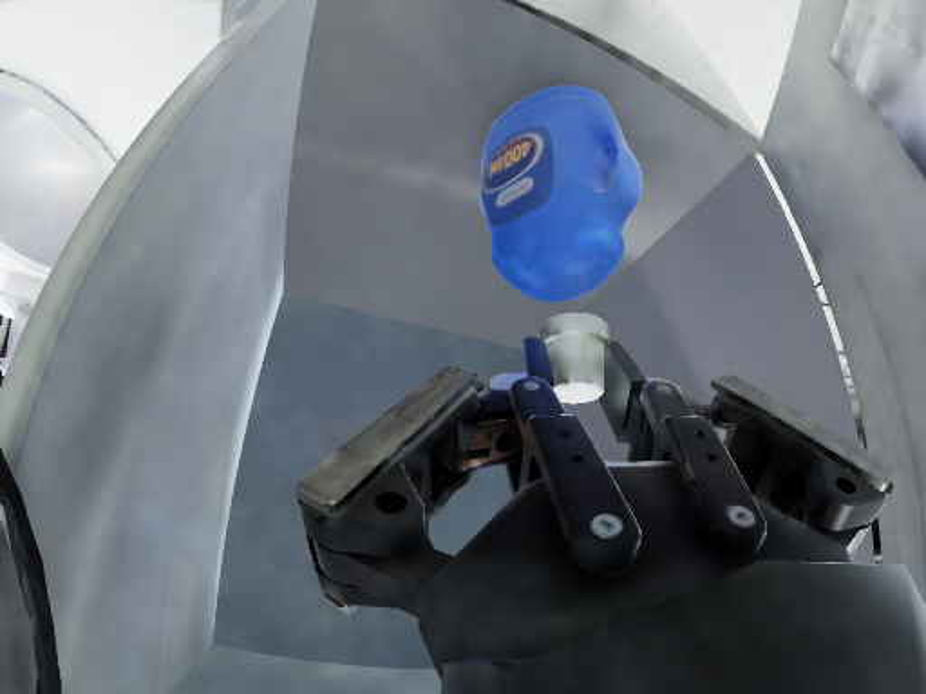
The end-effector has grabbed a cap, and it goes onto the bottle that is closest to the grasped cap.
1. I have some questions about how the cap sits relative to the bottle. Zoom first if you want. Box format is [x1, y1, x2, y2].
[450, 240, 640, 430]
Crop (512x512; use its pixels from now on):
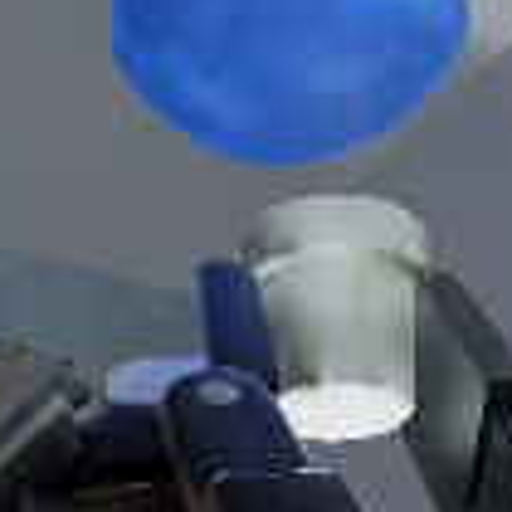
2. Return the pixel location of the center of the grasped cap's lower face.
(331, 242)
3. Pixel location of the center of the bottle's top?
(311, 136)
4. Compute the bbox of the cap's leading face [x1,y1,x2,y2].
[238, 192, 425, 285]
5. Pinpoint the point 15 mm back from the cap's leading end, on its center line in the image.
(336, 343)
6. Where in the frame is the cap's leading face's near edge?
(328, 192)
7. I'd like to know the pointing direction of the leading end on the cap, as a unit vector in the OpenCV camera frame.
[0.07, -0.89, 0.45]
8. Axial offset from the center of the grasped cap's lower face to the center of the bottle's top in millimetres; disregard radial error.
14.8 mm
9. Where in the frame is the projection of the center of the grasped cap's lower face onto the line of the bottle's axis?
(318, 228)
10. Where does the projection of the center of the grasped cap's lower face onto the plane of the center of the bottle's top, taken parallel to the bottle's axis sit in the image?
(324, 151)
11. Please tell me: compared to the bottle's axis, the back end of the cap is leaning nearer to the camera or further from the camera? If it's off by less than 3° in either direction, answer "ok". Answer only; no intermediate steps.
ok
